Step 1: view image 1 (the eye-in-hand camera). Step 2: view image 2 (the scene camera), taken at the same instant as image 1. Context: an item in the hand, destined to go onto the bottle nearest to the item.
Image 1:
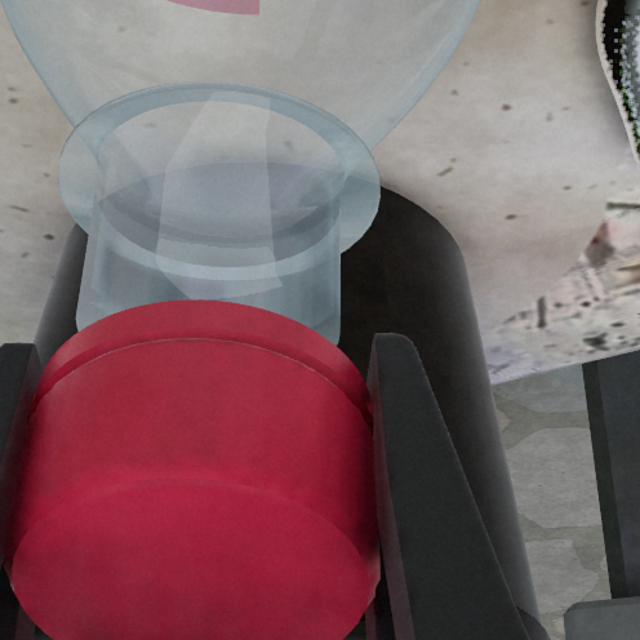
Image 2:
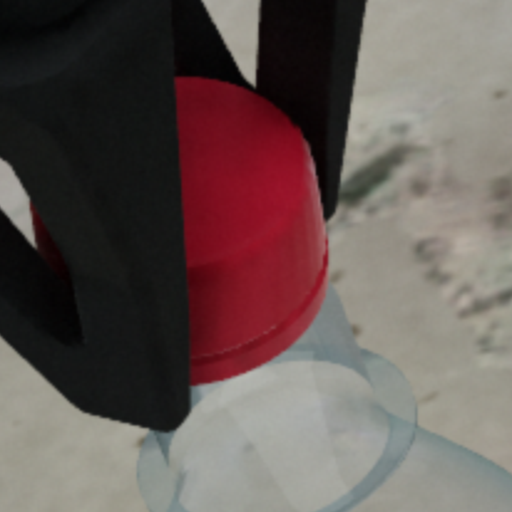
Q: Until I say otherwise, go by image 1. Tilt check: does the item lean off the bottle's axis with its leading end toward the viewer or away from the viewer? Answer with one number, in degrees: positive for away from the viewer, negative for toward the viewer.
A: 14
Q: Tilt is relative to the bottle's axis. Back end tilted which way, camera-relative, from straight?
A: Toward the camera.
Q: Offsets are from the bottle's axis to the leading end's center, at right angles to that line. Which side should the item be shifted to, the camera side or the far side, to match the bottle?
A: The camera side, 4.0 mm.
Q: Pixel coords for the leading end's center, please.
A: (204, 419)
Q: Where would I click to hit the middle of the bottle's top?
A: (207, 330)
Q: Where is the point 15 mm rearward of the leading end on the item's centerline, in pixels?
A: (193, 560)
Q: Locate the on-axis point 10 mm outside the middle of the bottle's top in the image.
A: (200, 428)
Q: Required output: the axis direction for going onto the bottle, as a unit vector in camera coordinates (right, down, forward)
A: [0.04, -0.79, 0.61]
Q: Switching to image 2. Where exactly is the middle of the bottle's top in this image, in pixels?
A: (234, 335)
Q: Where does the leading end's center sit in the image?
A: (187, 281)
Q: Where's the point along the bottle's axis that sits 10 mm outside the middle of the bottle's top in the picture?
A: (208, 268)
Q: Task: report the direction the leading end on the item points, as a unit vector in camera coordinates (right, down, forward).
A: [0.05, 0.66, 0.75]
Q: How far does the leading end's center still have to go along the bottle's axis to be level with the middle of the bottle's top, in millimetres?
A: 7.2 mm
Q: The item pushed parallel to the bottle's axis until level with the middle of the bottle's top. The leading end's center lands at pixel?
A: (206, 329)
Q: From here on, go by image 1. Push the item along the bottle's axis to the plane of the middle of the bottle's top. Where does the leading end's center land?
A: (209, 351)
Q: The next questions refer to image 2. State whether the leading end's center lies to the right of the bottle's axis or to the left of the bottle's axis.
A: Left
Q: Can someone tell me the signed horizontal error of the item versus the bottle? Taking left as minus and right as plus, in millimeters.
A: -2.7 mm
